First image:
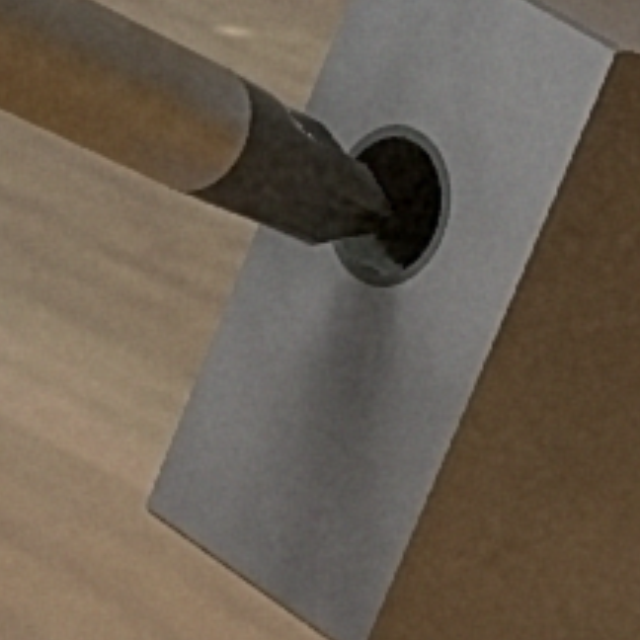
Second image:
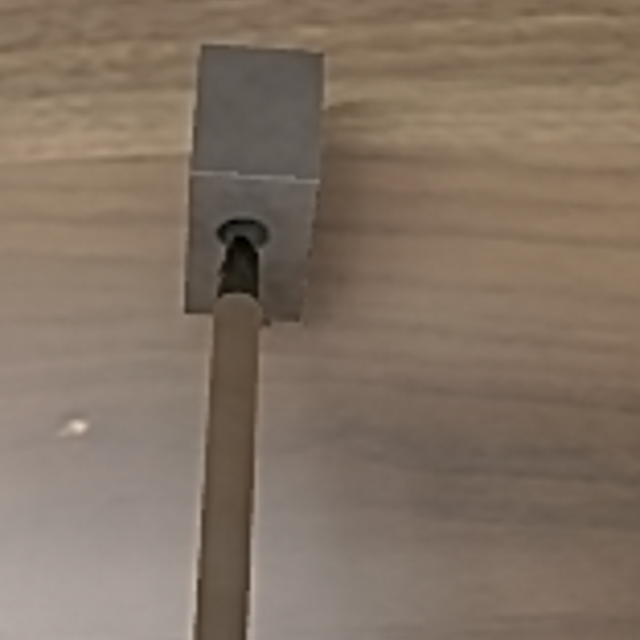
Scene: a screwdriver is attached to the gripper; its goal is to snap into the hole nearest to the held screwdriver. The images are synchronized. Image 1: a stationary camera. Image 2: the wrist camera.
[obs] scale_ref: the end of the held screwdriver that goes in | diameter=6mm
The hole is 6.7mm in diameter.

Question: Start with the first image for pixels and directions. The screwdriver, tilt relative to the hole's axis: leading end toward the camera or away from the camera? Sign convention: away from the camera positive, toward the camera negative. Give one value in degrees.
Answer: 3

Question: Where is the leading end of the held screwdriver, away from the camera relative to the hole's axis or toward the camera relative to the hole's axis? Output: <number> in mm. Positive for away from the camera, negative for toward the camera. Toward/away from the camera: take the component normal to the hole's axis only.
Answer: 0.4

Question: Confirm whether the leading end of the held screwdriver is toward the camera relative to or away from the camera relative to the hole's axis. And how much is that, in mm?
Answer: 0.4 mm away

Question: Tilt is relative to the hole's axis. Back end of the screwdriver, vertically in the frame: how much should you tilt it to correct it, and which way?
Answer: 9°, down
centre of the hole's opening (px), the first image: [388, 206]
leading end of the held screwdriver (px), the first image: [377, 214]
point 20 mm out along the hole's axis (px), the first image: [92, 148]
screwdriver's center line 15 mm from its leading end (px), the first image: [183, 121]
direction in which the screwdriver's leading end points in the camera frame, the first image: [0.57, 0.17, 0.80]
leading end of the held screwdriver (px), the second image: [240, 237]
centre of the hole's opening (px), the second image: [242, 234]
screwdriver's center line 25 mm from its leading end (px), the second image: [233, 370]
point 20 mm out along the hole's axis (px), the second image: [235, 354]
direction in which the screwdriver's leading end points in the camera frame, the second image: [0.06, -0.85, 0.53]
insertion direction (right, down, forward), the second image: [0.06, -0.93, 0.37]
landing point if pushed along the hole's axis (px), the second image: [241, 236]
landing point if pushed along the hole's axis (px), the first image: [380, 215]

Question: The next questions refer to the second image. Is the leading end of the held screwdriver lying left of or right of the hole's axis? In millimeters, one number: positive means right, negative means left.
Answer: -0.2
